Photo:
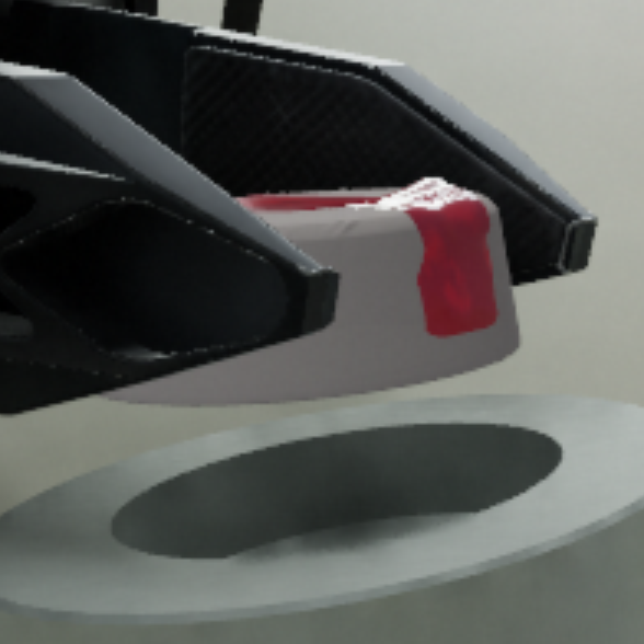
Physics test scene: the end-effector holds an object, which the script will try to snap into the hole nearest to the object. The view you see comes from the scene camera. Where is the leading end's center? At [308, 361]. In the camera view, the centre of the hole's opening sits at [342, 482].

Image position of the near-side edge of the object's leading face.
[313, 400]

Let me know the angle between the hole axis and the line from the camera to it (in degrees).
75.3°

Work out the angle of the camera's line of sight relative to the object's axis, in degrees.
80.4°

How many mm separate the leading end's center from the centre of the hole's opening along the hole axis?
10.8 mm

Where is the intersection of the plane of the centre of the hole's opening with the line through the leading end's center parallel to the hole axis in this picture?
[325, 469]

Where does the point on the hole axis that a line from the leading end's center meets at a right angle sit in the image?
[324, 370]

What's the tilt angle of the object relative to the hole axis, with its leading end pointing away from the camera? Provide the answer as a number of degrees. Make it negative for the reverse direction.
-1.0

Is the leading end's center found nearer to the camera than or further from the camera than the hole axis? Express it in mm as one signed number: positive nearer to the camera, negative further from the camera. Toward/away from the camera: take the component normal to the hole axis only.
-6.0

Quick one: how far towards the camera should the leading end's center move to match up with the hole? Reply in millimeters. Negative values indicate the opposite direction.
6.0

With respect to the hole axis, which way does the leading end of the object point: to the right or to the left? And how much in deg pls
left, 3.4°
